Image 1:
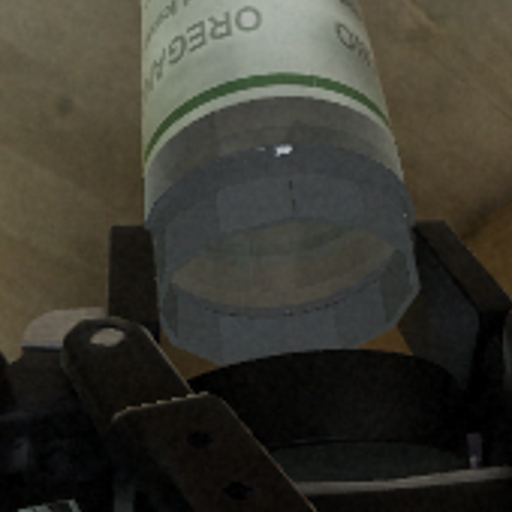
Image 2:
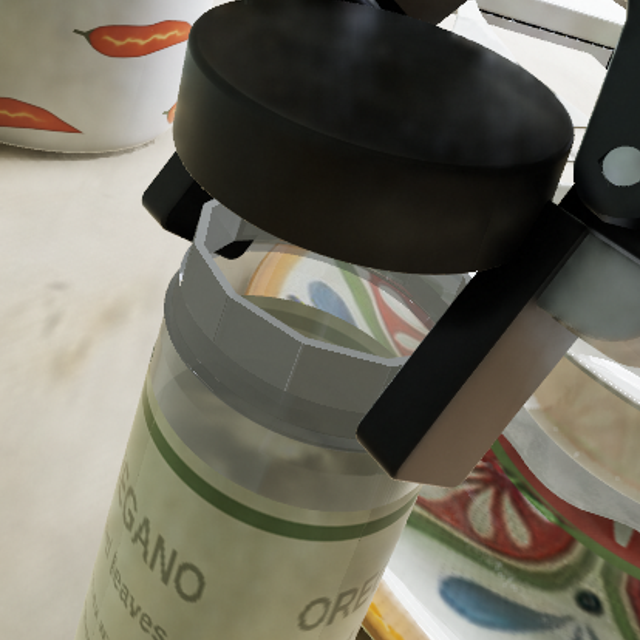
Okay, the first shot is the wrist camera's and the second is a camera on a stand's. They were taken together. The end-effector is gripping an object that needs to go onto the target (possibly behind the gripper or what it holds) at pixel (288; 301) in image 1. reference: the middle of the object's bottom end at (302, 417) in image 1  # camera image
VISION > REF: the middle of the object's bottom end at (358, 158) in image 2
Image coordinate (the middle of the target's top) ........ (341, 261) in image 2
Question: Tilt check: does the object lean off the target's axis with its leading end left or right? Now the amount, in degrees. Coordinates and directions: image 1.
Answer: right, 1°

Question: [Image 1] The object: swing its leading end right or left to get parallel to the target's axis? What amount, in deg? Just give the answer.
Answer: left, 1°

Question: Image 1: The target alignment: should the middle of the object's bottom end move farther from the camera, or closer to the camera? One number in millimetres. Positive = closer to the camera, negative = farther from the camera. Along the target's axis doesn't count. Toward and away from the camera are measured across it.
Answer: 6

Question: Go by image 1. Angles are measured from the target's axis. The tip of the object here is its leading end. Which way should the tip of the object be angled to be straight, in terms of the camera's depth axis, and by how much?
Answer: Away from the camera, 5°
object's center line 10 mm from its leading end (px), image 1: (308, 476)
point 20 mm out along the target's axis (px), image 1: (302, 408)
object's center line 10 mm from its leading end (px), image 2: (377, 92)
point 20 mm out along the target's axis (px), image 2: (385, 142)
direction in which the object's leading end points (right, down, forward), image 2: [-0.22, 0.88, 0.42]
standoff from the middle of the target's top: 18 mm
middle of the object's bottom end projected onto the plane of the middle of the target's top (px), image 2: (317, 271)
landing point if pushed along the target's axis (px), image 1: (289, 320)

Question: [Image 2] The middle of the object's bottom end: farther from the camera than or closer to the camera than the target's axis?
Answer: closer

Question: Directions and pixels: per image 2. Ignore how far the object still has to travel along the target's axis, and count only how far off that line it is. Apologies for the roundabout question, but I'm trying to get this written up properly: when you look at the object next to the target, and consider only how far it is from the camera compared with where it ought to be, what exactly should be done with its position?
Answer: Move it farther from the camera
